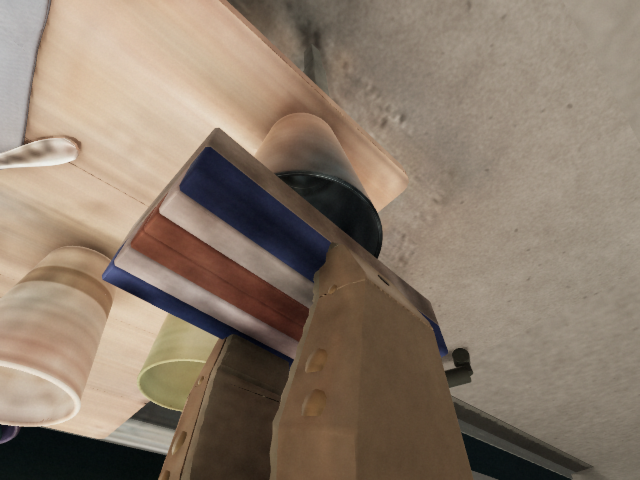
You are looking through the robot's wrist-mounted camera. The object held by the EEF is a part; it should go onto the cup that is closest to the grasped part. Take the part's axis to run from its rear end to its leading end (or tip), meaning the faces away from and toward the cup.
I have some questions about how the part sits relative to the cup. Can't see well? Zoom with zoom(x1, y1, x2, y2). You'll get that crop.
zoom(130, 90, 520, 480)
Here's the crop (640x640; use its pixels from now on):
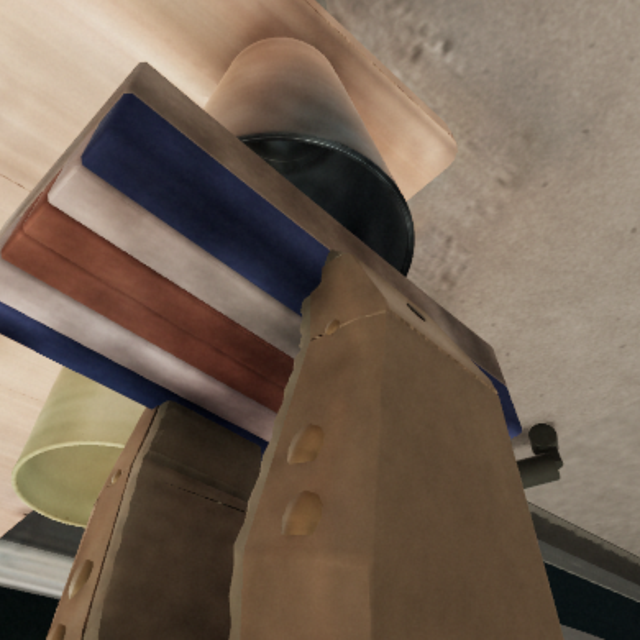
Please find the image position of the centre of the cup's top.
(280, 256)
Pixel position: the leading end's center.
(275, 290)
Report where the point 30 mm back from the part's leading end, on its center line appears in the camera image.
(273, 379)
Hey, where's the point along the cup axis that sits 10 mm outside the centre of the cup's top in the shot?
(280, 281)
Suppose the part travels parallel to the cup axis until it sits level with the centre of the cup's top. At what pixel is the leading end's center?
(275, 272)
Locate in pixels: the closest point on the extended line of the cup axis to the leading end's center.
(280, 275)
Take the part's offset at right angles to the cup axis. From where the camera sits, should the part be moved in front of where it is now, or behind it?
in front
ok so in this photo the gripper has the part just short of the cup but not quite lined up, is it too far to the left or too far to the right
too far to the left
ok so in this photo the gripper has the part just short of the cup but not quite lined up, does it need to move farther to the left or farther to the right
farther to the right
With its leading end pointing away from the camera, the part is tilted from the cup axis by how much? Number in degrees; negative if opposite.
+1
